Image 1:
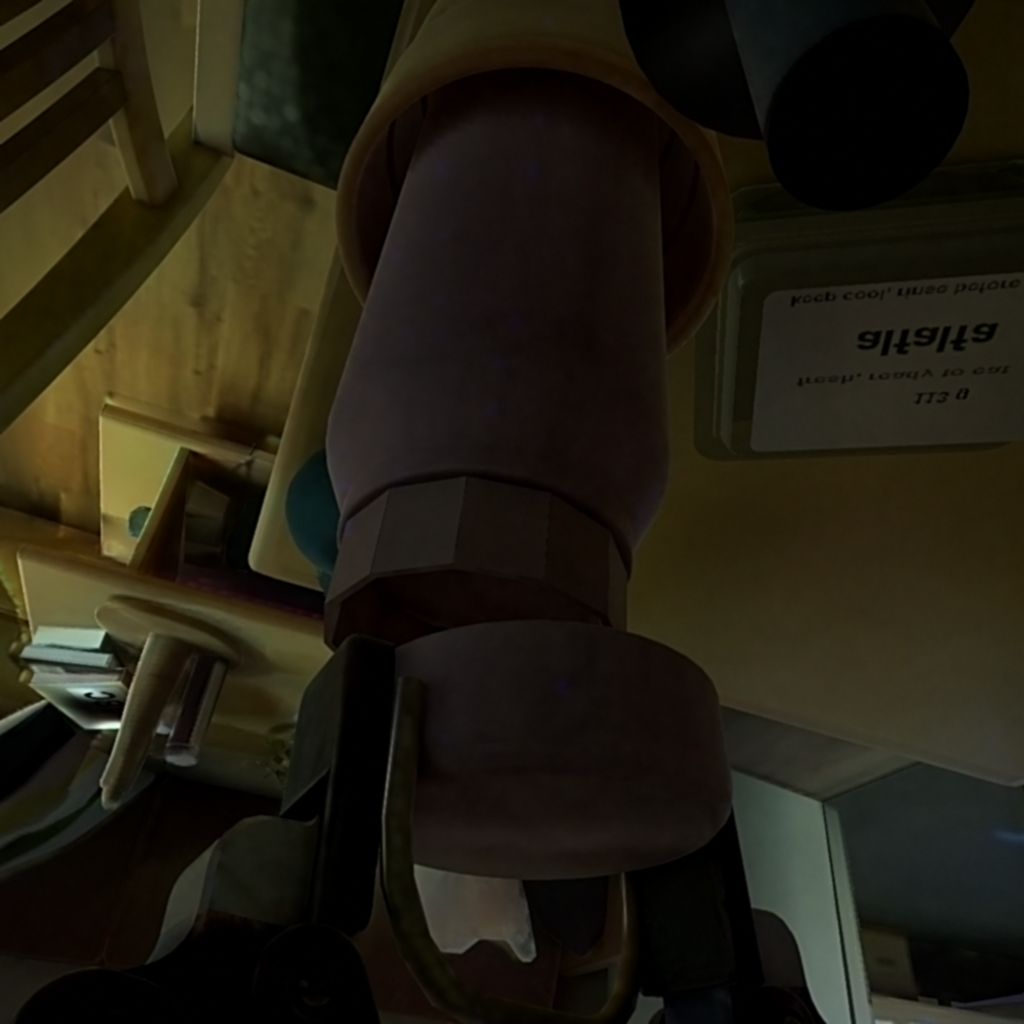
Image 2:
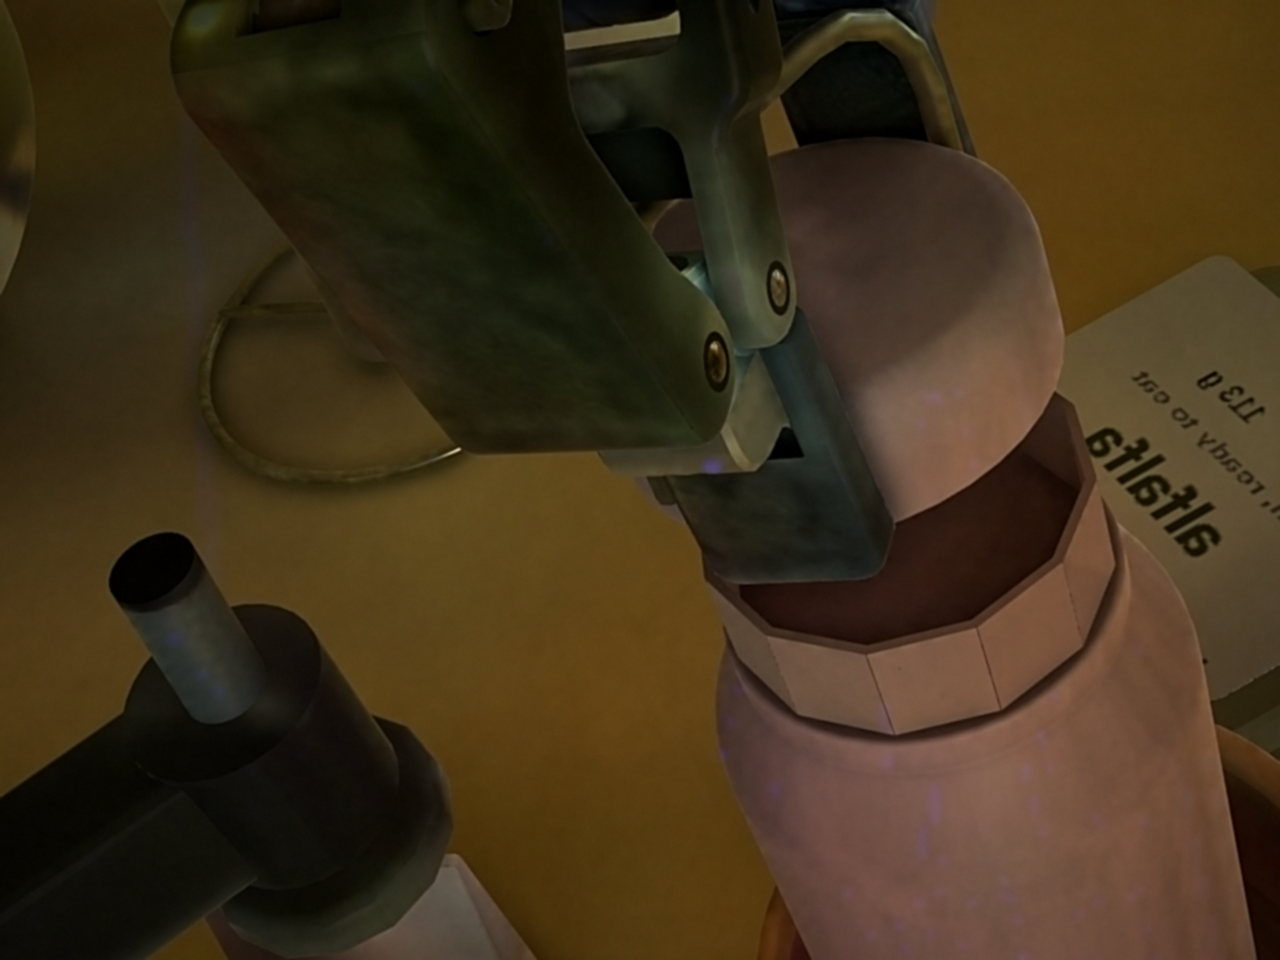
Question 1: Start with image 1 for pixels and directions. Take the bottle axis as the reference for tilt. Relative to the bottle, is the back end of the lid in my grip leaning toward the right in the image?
Yes

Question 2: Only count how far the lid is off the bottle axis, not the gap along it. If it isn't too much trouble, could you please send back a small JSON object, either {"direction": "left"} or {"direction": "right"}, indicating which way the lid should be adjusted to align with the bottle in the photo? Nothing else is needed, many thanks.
{"direction": "left"}

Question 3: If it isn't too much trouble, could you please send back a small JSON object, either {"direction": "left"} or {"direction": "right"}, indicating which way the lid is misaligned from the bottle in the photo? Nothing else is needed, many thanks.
{"direction": "right"}

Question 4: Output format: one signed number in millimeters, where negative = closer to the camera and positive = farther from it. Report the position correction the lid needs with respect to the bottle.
1.3
